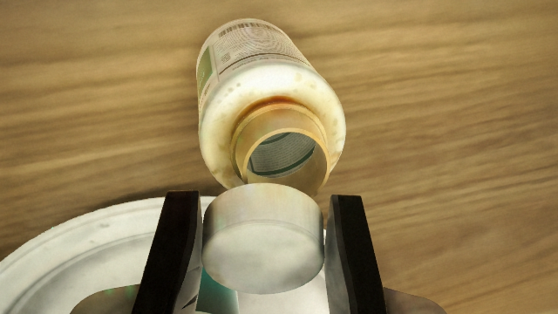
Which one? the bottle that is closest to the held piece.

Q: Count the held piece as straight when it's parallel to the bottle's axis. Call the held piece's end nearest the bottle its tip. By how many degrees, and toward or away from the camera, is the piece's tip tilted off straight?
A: 15 degrees, toward the camera.
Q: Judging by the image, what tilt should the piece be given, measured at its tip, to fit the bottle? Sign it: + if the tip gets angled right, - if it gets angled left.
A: -12°
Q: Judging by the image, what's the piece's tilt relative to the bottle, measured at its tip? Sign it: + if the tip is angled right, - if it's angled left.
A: 12°
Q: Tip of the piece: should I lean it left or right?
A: Left.
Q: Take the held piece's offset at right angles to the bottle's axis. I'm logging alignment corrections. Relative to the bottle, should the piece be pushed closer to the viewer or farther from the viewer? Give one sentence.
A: It should be pushed closer to the viewer.
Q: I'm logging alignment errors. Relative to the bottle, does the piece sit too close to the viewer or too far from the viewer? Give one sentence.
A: It sits too far from the viewer.
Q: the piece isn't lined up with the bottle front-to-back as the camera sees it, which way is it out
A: back, away from the camera
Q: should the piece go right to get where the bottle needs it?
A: yes
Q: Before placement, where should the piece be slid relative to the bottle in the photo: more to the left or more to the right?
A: It should be slid more to the right.
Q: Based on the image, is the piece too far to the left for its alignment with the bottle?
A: Yes
